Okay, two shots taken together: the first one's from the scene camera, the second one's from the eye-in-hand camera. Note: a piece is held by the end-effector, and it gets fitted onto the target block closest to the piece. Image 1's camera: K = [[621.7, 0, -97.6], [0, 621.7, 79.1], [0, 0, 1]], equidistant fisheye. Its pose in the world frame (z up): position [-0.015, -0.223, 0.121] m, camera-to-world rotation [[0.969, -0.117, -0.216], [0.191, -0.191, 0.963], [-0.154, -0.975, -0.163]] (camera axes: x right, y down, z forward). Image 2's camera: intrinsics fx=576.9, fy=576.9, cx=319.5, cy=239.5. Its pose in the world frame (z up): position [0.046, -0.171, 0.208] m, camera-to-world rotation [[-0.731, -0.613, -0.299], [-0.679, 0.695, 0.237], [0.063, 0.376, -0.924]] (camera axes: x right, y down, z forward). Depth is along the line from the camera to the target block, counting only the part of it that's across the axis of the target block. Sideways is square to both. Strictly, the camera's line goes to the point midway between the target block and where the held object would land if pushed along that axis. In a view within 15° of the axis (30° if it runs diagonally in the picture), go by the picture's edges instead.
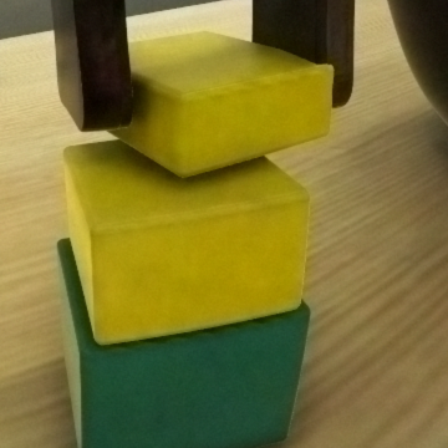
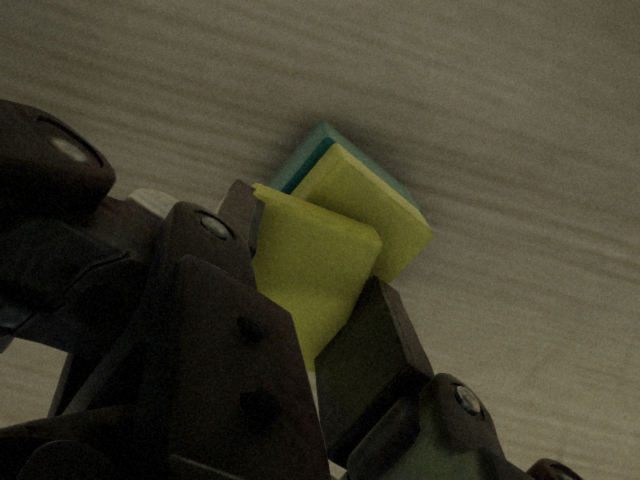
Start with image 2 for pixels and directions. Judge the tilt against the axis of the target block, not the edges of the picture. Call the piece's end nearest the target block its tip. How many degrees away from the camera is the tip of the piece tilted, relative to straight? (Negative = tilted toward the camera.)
4°

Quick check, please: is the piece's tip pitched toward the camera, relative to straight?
No

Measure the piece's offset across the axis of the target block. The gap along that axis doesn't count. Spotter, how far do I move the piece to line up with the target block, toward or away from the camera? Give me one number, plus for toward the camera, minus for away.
+1.7 mm

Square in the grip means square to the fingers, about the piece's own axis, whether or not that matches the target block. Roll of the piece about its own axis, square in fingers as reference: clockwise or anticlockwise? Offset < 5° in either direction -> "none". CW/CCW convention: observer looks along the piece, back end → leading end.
Anticlockwise

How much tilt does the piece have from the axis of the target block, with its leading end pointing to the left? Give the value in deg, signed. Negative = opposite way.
1

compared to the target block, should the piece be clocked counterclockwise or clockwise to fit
clockwise

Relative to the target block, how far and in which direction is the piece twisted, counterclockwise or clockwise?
It's twisted 17° counterclockwise.

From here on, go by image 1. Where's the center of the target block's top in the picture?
(172, 165)

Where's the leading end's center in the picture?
(197, 125)

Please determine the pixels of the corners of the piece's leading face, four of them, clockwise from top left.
(73, 114), (207, 88), (332, 137), (180, 182)

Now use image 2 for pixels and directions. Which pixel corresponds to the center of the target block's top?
(342, 252)

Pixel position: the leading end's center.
(288, 270)

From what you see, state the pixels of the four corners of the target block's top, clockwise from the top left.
(341, 157), (438, 235), (342, 336), (246, 269)

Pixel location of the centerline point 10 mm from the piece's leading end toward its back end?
(289, 288)

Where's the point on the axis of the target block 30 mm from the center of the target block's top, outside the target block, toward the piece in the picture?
(359, 321)

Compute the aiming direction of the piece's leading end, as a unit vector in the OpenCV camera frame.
[-0.07, -0.31, 0.95]

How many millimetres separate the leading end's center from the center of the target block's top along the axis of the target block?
1.9 mm

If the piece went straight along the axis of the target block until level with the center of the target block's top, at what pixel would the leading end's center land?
(288, 267)

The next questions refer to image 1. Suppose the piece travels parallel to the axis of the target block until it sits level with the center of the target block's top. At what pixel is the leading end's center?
(197, 137)

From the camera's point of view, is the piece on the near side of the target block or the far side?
The far side.

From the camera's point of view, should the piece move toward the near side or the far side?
Toward the near side.
